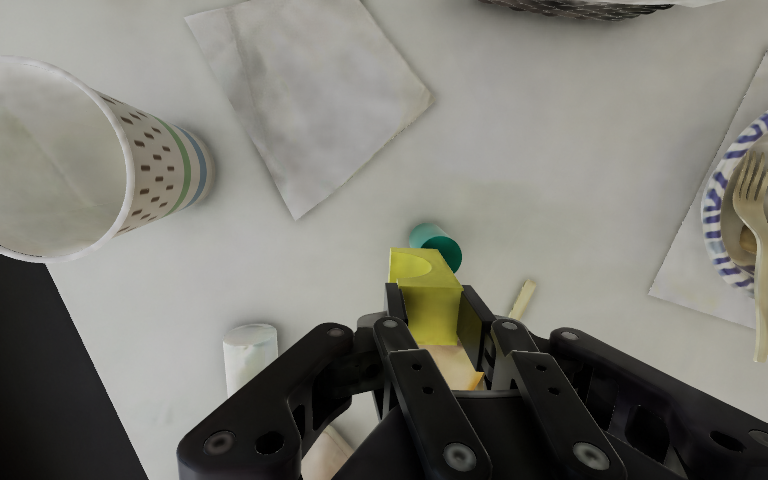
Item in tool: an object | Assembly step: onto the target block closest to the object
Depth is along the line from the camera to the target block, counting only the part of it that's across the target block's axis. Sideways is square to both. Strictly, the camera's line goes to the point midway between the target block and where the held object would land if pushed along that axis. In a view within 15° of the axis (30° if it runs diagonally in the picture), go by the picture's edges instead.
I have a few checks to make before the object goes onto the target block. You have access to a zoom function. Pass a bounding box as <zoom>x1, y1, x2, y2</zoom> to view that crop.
<zoom>340, 180, 500, 340</zoom>
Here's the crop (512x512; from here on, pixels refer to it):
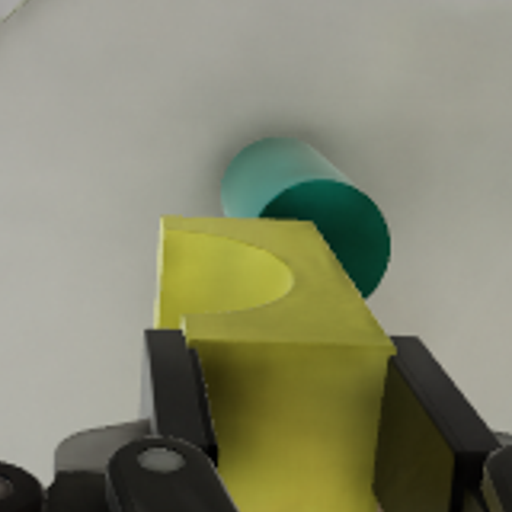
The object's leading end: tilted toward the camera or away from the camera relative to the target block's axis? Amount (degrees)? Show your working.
If it were straight, the object would be seen about 17° from end-on
It's seen about 22° from end-on
Its back end leans 22 - 17 = 5° away from the camera, so its leading end points toward the camera
Answer: Toward, 5 deg
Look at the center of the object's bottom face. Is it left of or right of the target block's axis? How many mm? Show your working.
Leading end at (231, 289), target block at (320, 250)
Gap along the axis ≈ 3.6 mm
Pushed straight on, it lands at (229, 283)
Its miss has a component of 95.7 px left
Scale that way ≈ 5.08 px/mm
Offset = 95.7 / 5.08 = 18.8 mm
Answer: Left, 18.8 mm
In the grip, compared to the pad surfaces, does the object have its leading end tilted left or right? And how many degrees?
Right, 1 deg
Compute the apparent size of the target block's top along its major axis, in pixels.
145 px
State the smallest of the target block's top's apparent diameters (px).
137 px
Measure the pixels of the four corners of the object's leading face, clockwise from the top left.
(160, 214), (312, 220), (298, 360), (151, 356)
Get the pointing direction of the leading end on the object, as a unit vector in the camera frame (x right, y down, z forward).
[-0.05, -0.27, 0.96]
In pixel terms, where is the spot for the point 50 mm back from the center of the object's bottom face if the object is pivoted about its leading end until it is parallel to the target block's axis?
(267, 381)
